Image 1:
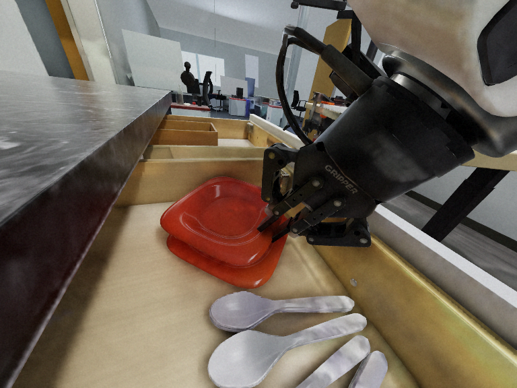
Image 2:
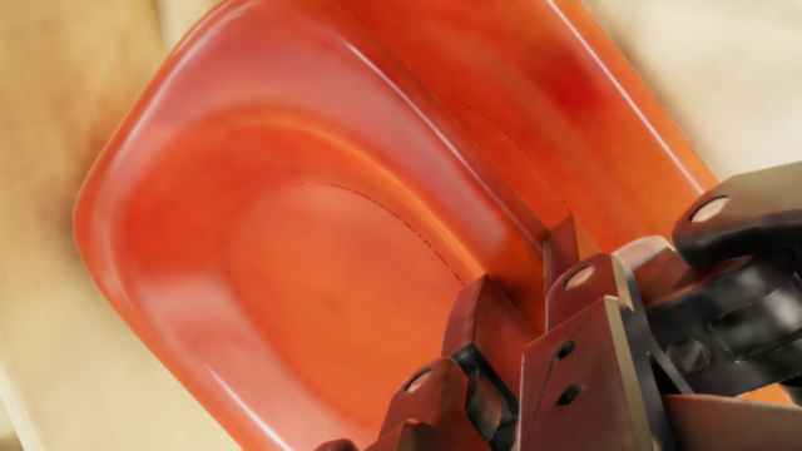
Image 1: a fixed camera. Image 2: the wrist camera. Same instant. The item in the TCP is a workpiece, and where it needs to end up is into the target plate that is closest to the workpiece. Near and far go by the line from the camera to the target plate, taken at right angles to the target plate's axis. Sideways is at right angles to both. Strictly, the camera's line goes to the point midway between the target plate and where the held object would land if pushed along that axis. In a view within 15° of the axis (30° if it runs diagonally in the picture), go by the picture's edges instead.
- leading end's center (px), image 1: x=230, y=214
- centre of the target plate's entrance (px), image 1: x=235, y=226
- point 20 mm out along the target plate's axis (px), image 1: x=236, y=217
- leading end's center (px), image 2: x=357, y=315
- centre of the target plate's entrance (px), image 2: x=420, y=262
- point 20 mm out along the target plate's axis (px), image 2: x=380, y=303
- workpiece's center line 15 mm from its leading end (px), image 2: x=325, y=352
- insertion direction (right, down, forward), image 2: [0.54, -0.48, 0.69]
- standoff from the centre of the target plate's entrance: 20.3 mm
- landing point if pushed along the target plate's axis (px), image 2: x=398, y=274
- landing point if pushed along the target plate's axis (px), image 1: x=229, y=224

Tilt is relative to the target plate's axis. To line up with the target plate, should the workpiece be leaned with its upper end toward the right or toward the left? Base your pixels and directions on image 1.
Its upper end should be leaned toward the right.

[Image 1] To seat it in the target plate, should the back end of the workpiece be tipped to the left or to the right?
right

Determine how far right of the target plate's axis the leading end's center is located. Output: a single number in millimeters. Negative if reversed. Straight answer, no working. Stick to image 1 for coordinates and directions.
-8.9

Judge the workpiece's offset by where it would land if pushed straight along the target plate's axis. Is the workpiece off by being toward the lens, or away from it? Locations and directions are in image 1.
Away from the lens, 5.2 mm.

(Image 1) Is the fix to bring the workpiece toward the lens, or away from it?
Toward the lens, 5.2 mm.

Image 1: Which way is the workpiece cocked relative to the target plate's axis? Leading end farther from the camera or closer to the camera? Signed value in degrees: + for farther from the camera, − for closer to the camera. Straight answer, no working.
4

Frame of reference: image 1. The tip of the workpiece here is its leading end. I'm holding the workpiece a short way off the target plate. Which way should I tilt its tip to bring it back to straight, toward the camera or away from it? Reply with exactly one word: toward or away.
toward
